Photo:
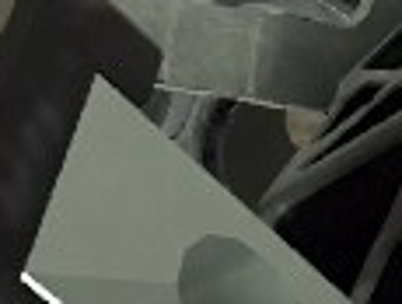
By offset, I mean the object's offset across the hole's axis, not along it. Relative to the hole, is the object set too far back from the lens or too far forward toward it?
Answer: Too far forward toward the lens, 5.0 mm.
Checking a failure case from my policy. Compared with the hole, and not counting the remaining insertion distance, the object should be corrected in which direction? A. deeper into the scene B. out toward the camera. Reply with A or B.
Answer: A
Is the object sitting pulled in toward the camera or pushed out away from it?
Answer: Pulled in toward the camera, 5.0 mm.
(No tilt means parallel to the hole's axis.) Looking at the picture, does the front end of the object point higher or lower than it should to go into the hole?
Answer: higher
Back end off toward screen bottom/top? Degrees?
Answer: Toward screen bottom, 8°
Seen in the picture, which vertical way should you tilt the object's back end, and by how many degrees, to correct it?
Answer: Up, 8°
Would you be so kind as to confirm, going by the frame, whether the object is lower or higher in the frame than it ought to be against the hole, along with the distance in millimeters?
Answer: Higher, 3.3 mm
